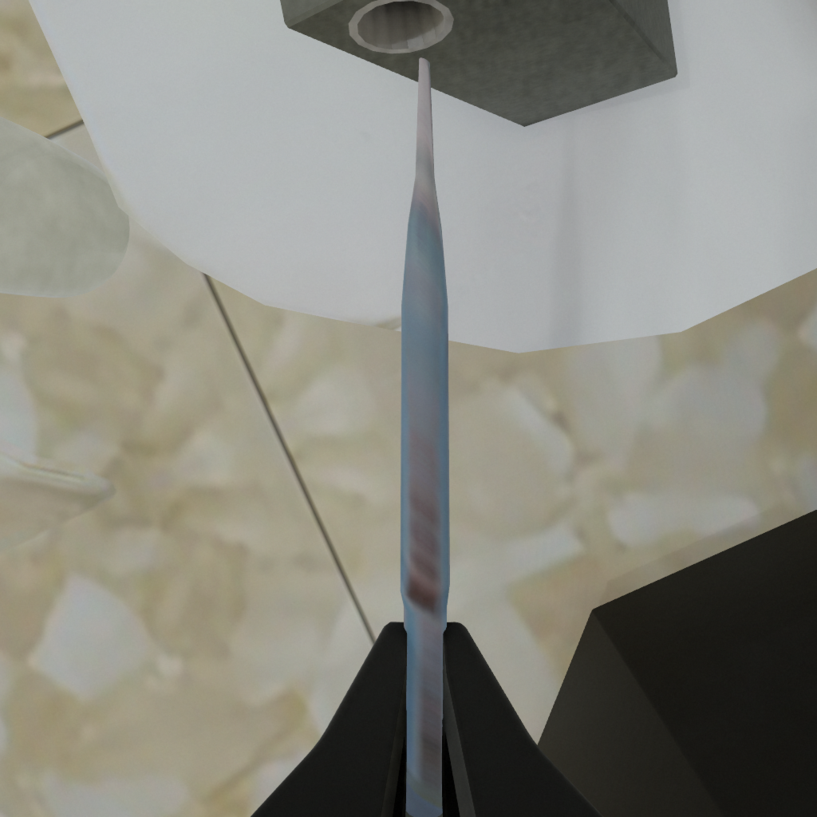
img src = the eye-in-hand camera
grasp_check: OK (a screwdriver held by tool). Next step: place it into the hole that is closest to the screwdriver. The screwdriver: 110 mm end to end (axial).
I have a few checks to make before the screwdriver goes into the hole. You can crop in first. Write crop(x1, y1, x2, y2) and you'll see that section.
crop(230, 0, 640, 410)
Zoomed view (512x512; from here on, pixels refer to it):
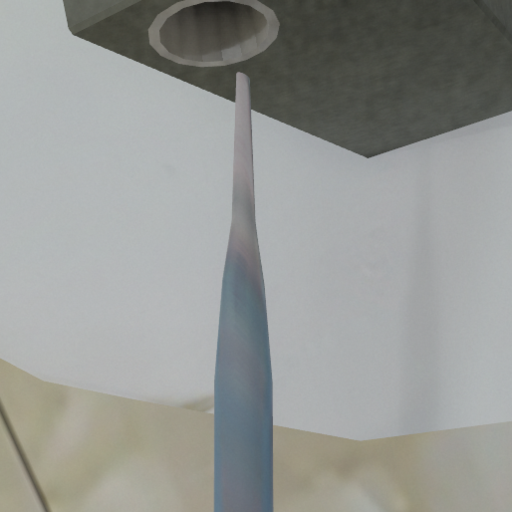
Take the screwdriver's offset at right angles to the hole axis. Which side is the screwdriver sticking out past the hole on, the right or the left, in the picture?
right
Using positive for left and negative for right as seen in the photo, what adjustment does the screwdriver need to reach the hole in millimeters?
+2.1 mm
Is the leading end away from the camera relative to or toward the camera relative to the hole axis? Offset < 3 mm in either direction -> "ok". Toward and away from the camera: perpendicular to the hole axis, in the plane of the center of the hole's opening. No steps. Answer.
ok
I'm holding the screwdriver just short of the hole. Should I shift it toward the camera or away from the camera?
I should shift it toward the camera.
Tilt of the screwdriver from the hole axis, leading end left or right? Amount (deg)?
10.4° right
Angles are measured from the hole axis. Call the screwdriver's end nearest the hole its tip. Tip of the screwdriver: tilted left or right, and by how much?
Right by 10.4°
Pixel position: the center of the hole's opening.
(215, 33)
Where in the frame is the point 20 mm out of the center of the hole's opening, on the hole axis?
(249, 228)
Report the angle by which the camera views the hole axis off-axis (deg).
68.3
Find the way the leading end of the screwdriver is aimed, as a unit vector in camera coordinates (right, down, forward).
[0.00, -0.99, -0.11]
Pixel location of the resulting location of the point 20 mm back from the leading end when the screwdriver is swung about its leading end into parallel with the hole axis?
(276, 266)
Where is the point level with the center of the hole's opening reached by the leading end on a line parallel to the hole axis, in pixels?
(236, 35)
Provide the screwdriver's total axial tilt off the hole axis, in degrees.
10.4
